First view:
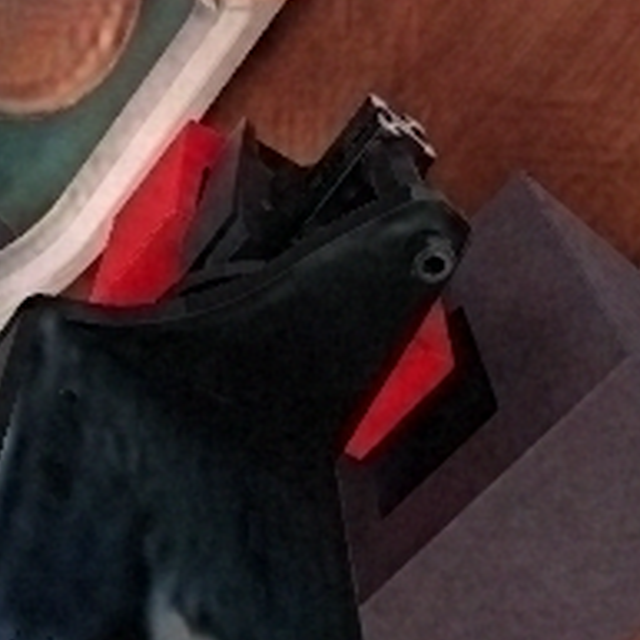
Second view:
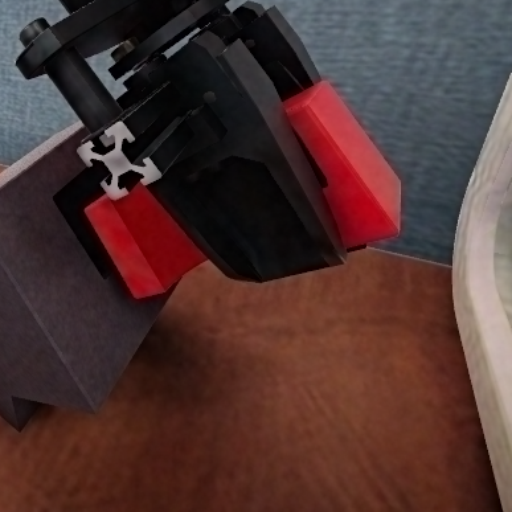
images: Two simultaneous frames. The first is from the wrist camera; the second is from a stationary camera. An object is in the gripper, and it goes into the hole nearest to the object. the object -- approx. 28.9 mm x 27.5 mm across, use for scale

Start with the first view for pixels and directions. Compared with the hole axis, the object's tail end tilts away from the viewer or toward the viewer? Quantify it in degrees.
0.5° toward

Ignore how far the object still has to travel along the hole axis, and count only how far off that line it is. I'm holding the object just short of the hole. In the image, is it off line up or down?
up

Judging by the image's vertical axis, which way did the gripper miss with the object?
Up

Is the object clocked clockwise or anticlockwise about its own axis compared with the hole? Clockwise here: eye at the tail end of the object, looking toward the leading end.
clockwise

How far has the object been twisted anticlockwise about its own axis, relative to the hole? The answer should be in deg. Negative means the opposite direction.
-7.9

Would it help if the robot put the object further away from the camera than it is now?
No

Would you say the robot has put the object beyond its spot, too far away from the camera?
Yes

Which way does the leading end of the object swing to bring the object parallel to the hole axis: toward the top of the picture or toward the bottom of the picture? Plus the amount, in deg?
7.9° down

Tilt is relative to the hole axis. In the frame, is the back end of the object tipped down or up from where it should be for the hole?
down
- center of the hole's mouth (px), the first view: (424, 404)
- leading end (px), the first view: (398, 354)
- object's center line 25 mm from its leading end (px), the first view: (295, 298)
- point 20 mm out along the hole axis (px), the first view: (346, 344)
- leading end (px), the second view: (131, 232)
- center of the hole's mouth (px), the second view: (104, 212)
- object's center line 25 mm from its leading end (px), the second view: (206, 204)
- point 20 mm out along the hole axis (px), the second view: (156, 196)
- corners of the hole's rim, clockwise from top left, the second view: (51, 197), (103, 152), (150, 224), (104, 281)
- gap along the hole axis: 5.7 mm
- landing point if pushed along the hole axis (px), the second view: (117, 236)
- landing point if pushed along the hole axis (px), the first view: (419, 370)
